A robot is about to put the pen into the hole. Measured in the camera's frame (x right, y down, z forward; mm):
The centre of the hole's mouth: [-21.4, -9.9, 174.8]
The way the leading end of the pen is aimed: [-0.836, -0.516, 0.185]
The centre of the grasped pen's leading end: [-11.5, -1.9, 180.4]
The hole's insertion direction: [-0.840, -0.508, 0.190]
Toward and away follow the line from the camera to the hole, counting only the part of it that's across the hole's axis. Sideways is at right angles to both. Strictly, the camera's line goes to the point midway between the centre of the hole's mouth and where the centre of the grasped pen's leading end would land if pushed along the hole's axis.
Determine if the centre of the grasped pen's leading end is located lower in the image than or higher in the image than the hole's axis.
Lower

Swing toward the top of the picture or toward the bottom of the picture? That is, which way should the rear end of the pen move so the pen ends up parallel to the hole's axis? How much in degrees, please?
0°

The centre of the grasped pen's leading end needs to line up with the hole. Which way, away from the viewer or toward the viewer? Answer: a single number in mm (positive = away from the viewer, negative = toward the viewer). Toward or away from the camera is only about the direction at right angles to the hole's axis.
-8.0

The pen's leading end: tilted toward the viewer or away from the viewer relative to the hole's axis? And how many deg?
0°
